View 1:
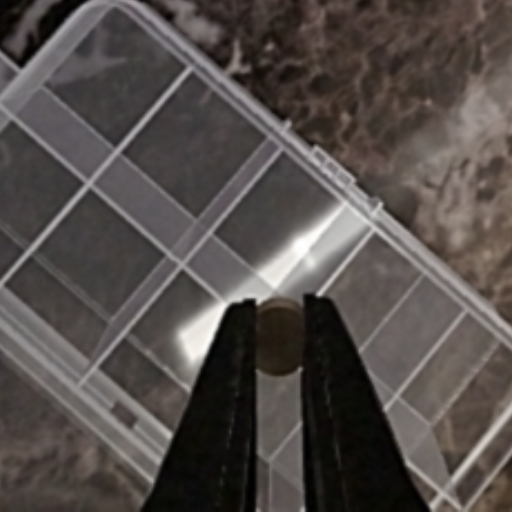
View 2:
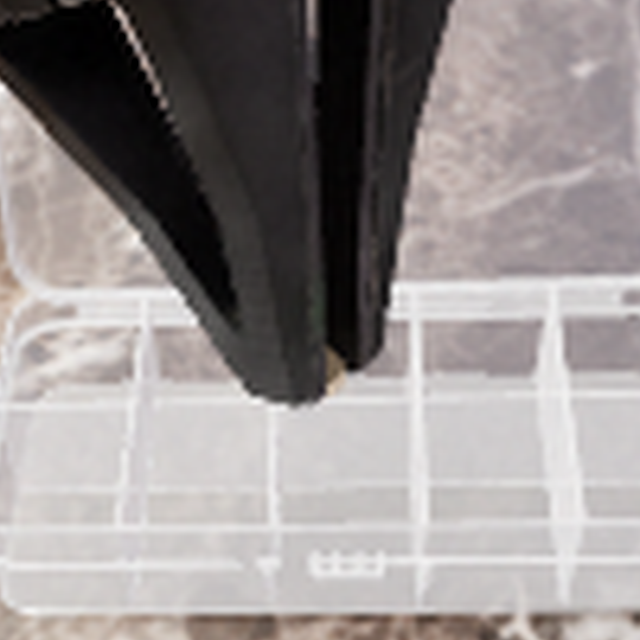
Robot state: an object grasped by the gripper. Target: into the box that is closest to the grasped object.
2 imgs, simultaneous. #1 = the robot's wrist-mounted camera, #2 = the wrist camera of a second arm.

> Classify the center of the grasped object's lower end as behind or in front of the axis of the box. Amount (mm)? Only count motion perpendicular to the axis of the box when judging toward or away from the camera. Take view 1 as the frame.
10 mm behind
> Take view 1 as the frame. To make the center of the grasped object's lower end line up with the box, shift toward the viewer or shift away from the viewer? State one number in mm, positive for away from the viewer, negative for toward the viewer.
-10
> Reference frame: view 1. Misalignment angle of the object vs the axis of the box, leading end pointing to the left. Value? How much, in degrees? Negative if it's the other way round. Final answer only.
0
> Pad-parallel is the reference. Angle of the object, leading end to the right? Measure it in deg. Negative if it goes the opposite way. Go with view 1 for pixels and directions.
0
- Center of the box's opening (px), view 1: (278, 246)
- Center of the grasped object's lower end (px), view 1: (278, 325)
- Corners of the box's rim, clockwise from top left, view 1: (282, 149), (372, 228), (275, 344), (184, 264)
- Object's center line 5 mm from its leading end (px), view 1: (278, 344)
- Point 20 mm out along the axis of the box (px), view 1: (279, 308)
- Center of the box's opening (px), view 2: (347, 460)
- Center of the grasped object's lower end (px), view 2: (309, 385)
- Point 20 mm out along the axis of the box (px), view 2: (349, 355)
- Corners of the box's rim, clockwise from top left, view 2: (277, 401), (417, 398), (423, 524), (273, 526)
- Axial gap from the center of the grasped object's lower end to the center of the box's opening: 9 mm
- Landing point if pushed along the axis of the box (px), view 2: (310, 430)
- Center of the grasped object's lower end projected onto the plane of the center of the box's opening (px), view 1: (278, 295)
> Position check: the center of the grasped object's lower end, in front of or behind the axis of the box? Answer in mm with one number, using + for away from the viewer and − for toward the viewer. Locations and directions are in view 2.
+7
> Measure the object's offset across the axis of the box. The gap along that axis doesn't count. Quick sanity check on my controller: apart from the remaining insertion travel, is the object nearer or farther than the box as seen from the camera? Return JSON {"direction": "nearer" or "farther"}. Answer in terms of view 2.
{"direction": "farther"}
